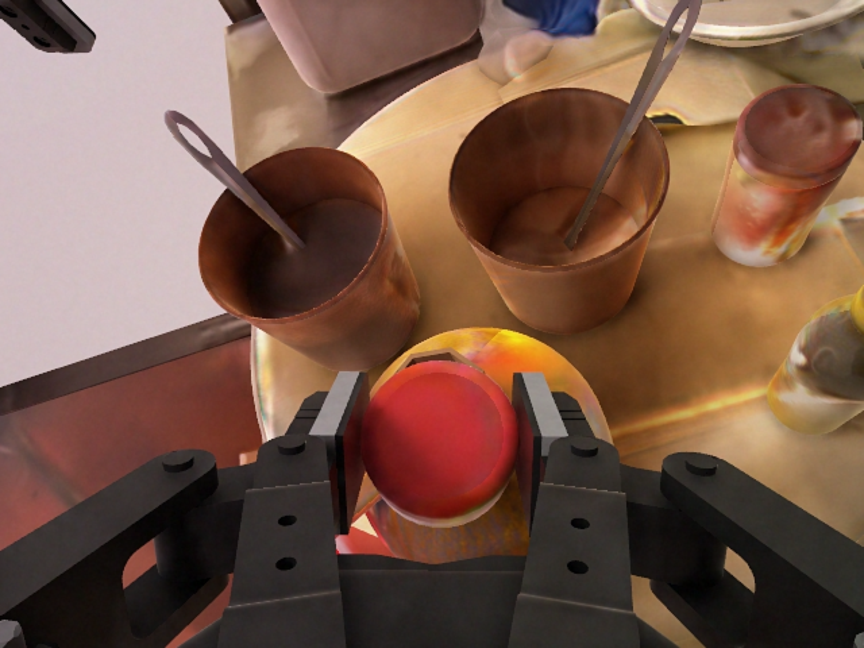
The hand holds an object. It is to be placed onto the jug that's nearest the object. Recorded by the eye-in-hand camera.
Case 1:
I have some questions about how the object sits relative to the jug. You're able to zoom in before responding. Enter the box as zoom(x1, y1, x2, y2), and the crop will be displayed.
zoom(280, 288, 640, 648)
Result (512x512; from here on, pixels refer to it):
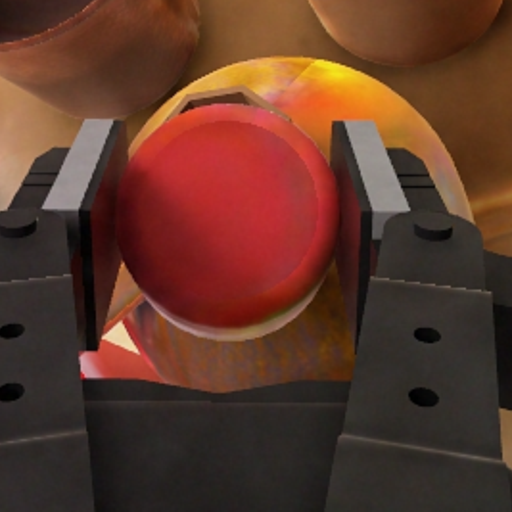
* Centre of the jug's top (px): (221, 157)
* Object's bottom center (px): (229, 235)
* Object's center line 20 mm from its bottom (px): (228, 209)
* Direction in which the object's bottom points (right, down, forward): [0.02, 0.39, 0.92]
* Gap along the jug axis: 7.1 mm
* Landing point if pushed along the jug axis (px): (238, 243)
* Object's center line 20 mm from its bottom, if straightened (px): (200, 208)
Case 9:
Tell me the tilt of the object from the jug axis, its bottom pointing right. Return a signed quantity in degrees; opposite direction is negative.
-13
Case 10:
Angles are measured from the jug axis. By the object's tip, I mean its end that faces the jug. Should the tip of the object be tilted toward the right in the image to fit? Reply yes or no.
yes
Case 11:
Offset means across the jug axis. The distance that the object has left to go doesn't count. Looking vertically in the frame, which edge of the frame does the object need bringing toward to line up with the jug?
The top edge
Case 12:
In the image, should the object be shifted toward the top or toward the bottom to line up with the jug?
Toward the top
